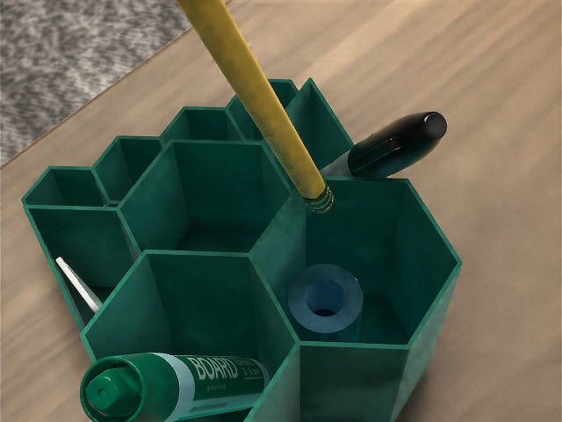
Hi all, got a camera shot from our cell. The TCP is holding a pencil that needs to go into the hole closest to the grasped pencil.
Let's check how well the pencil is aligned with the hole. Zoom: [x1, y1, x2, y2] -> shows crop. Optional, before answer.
[200, 150, 430, 380]
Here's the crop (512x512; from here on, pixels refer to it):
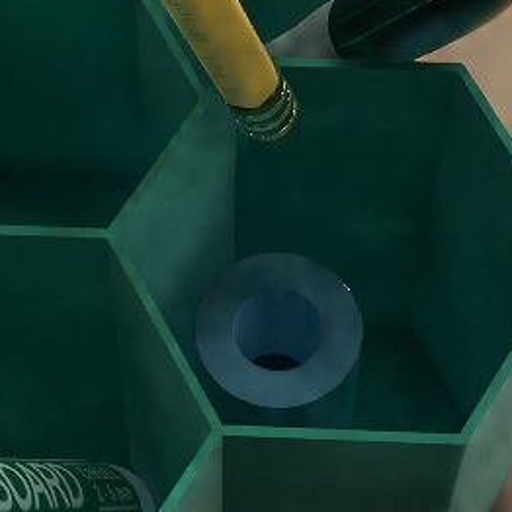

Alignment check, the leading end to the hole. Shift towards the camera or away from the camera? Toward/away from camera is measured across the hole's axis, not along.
towards

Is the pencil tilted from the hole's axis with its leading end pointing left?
no

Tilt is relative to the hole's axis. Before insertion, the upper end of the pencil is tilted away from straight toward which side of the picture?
Left

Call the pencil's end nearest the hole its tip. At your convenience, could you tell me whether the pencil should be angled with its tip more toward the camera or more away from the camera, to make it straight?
Toward

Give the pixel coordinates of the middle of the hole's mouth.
[277, 328]

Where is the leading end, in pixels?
[270, 118]

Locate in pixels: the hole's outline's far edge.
[279, 287]

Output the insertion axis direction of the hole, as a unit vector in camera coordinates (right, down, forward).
[0.02, 0.46, 0.89]

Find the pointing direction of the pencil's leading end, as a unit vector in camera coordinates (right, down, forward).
[0.22, 0.31, 0.93]

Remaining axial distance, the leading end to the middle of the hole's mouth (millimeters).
53.1 mm

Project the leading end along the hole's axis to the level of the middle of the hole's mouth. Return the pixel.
[263, 286]

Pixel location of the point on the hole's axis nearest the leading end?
[287, 165]
